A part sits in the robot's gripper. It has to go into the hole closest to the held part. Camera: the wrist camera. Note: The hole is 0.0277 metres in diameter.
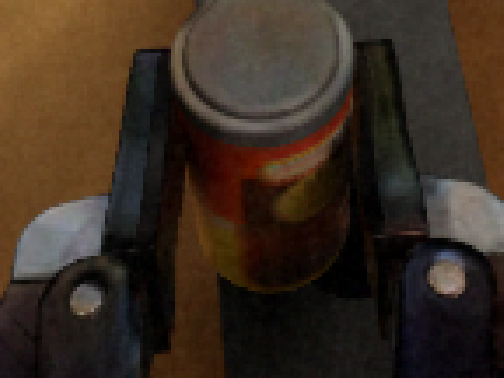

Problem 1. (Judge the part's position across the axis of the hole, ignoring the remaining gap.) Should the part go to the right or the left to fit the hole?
It should go to the right.
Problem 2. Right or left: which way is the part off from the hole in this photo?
It's off to the left.
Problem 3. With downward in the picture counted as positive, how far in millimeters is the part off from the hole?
+1.4 mm
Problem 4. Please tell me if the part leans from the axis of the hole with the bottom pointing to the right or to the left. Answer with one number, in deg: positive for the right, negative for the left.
1
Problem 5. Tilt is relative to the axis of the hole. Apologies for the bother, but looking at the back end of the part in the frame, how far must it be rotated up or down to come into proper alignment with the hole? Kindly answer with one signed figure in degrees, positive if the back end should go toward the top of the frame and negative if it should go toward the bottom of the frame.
-18°
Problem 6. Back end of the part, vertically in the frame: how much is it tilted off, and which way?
18°, up
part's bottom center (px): (274, 217)
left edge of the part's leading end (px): (198, 218)
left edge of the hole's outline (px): (279, 214)
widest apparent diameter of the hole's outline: 161 px
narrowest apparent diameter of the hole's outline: 150 px
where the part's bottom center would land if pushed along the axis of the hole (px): (274, 223)
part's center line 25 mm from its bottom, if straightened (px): (270, 189)
